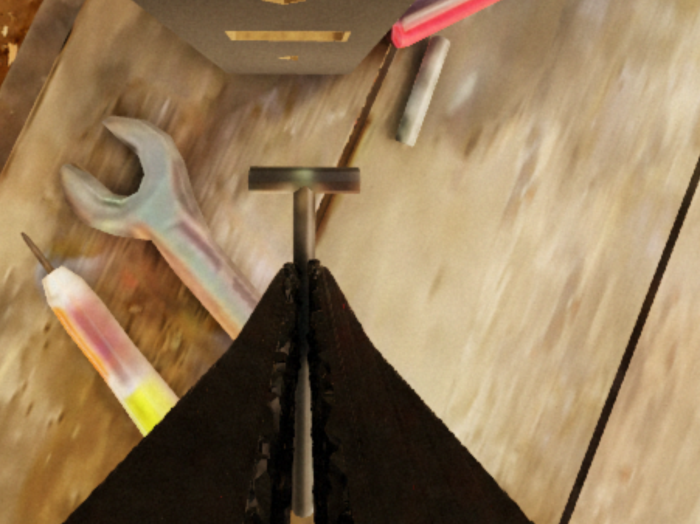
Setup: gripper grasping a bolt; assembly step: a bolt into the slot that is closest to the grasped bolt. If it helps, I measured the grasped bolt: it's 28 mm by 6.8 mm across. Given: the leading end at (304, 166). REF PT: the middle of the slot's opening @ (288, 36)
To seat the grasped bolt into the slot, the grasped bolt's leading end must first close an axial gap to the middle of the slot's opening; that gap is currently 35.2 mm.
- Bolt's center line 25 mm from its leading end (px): (304, 266)
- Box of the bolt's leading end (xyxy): [248, 165, 360, 167]
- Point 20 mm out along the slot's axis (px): (288, 108)
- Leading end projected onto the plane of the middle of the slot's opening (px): (305, 32)
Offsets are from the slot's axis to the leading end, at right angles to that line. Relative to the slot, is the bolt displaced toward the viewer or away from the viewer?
Toward the viewer
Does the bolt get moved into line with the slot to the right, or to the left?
left
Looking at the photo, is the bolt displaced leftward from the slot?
No
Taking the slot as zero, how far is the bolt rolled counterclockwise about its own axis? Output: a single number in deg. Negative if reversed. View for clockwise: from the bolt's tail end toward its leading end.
1
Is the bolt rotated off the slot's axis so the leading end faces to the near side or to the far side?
Far side
